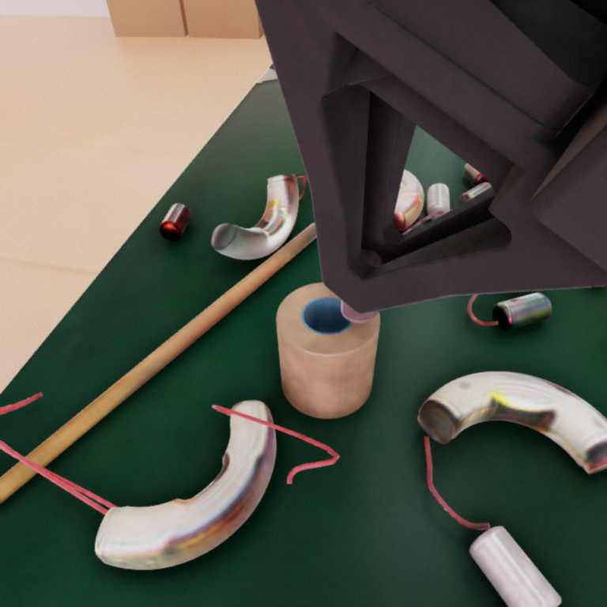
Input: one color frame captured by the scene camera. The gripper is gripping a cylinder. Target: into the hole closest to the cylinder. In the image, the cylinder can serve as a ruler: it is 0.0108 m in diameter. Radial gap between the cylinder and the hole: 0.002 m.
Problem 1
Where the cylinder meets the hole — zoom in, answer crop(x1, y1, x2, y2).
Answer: crop(300, 210, 490, 400)
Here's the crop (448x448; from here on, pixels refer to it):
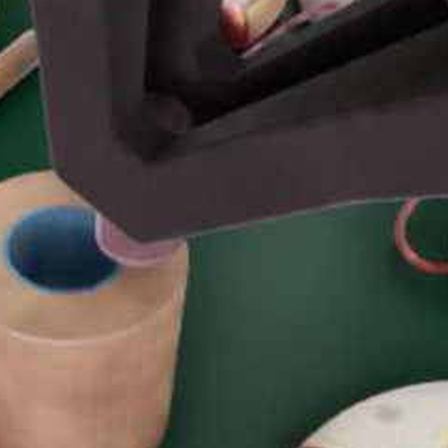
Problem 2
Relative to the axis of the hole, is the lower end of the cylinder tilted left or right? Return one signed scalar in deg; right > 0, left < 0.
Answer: 1
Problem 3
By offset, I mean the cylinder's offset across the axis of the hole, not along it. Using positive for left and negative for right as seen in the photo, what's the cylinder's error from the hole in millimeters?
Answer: -9.3 mm
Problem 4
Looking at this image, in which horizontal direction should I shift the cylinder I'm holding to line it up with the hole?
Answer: To the left.
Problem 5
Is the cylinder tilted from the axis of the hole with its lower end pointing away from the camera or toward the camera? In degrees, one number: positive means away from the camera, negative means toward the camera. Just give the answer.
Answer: -1
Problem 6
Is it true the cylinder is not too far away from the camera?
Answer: Yes
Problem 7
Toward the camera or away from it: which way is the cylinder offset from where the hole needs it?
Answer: Toward
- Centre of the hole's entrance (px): (64, 248)
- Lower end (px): (139, 240)
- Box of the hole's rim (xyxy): [7, 208, 122, 290]
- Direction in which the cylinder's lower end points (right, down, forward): [0.04, 0.74, 0.67]
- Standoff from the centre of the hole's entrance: 0.44 cm
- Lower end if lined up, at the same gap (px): (65, 222)
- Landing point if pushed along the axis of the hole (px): (137, 265)
